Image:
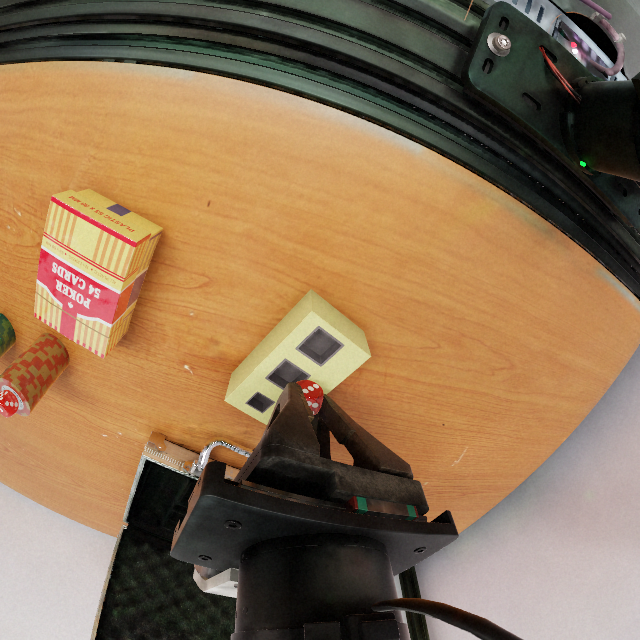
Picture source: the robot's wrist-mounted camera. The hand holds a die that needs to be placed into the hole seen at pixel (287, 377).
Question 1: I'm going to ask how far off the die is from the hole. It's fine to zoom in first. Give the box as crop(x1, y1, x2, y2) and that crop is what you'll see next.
crop(210, 310, 350, 450)
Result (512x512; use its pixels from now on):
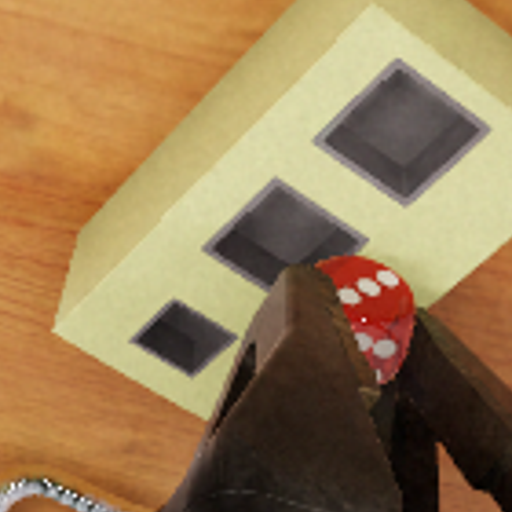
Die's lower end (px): [349, 291]
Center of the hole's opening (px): [284, 245]
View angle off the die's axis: 40 degrees
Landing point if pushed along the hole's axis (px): [348, 228]
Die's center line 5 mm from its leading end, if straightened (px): [350, 311]
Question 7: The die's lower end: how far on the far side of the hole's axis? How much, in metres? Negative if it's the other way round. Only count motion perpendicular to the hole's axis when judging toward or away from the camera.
-0.0042
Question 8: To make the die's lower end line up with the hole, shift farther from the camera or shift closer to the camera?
Farther
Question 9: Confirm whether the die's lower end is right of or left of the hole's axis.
Right
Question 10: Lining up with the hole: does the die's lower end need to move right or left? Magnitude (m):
Left, 0.0113 m
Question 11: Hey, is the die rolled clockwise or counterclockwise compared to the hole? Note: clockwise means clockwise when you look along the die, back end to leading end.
Counterclockwise
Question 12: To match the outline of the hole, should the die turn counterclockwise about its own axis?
No
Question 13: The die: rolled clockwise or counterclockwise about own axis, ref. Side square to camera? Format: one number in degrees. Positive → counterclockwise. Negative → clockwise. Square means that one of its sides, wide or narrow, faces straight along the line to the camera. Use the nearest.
-22
